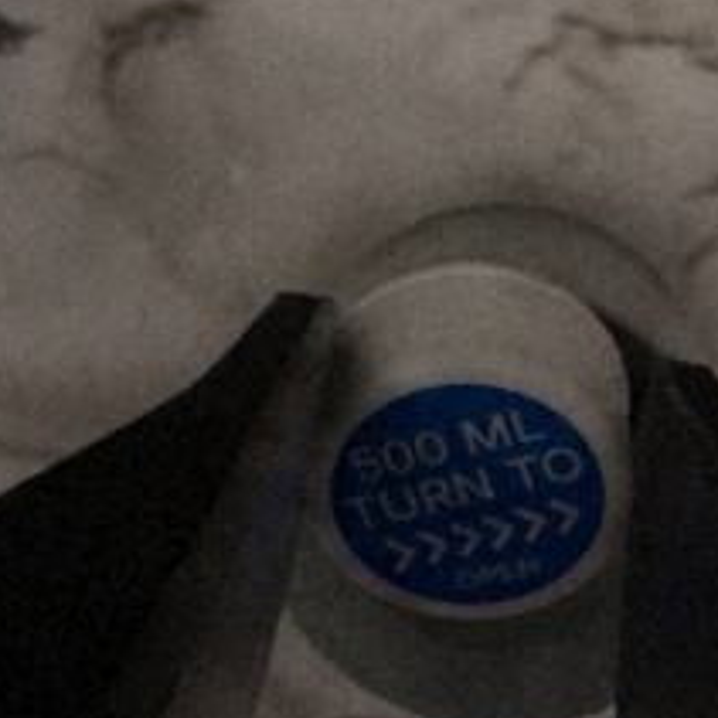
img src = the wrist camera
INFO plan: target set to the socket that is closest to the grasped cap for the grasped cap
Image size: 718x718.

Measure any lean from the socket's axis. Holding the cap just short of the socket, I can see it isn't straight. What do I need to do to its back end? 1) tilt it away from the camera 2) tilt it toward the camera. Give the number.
2

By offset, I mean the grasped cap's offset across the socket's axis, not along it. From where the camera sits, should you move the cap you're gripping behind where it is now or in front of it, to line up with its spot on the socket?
Behind

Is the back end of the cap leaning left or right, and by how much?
Right, 5°

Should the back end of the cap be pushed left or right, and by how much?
Left, 5°

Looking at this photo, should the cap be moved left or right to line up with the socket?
It should be moved right.
